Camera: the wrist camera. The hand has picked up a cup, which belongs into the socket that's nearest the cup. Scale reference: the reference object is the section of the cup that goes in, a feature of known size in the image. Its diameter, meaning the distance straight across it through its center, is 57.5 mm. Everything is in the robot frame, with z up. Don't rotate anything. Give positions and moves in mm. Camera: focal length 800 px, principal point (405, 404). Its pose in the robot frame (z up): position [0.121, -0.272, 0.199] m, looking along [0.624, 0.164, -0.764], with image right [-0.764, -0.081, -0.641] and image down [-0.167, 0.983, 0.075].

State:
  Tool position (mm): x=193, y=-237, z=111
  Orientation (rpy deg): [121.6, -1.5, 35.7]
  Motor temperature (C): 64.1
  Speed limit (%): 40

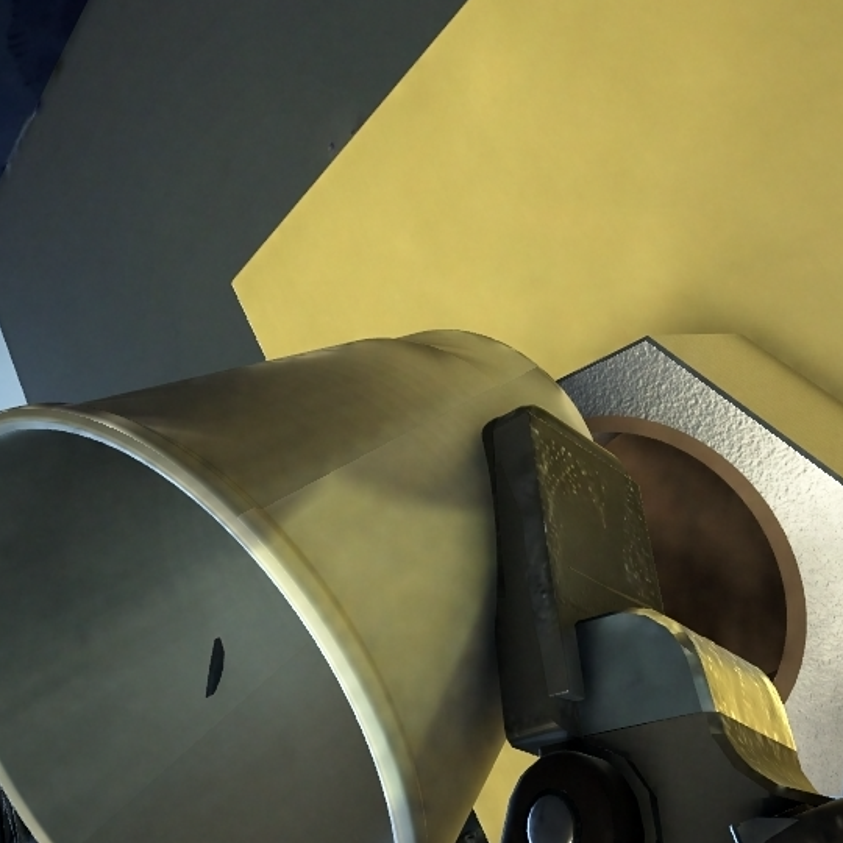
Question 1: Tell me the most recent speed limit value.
40%
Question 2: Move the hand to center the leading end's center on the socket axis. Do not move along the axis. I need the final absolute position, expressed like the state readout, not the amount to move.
x=178, y=-211, z=111
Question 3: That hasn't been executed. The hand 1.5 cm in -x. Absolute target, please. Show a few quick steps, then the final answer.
Now at x=193, y=-237, z=111
Move by x=-15, y=0, z=0
x: 193 - 15 = 178
y: -237 + 0 = -237
z: 111 + 0 = 111
Answer: x=178, y=-237, z=111
